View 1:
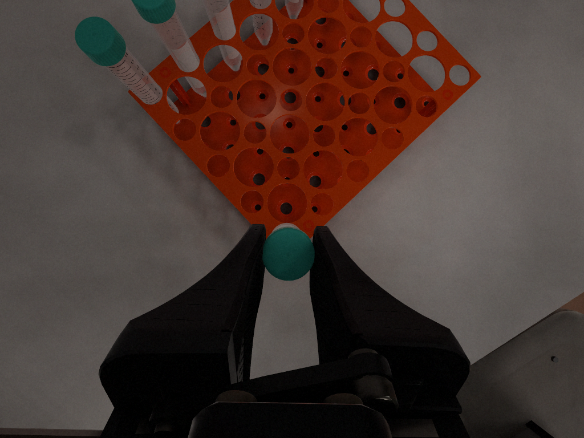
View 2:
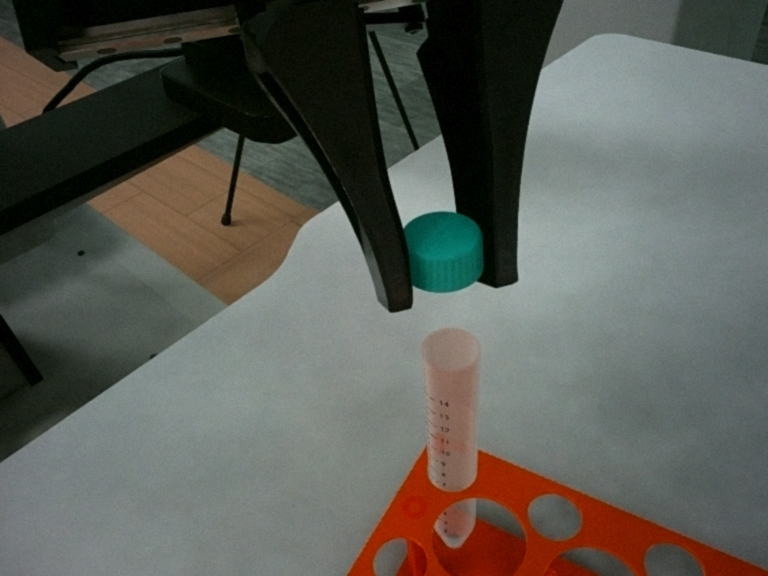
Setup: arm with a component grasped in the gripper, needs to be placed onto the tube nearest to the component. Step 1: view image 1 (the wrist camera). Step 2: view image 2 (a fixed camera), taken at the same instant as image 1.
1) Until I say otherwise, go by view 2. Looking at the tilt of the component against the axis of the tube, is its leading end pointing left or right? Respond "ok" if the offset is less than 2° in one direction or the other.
ok
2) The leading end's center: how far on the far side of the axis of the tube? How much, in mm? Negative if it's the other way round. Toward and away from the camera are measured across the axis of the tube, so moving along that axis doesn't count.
4.2
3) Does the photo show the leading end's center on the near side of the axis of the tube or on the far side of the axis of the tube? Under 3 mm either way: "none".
Far side
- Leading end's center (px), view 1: (288, 252)
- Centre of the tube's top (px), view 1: (286, 239)
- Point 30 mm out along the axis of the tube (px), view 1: (287, 241)
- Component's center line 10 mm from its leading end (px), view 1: (288, 254)
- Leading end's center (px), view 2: (442, 266)
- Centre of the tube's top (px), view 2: (450, 349)
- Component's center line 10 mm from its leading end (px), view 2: (441, 234)
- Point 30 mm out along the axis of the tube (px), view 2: (448, 267)
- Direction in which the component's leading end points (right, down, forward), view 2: [0.08, 0.75, 0.65]
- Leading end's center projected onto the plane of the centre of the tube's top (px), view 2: (444, 338)
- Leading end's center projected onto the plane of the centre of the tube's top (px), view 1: (287, 248)
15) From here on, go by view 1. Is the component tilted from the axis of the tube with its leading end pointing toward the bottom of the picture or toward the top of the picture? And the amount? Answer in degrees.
Up, 0.7°
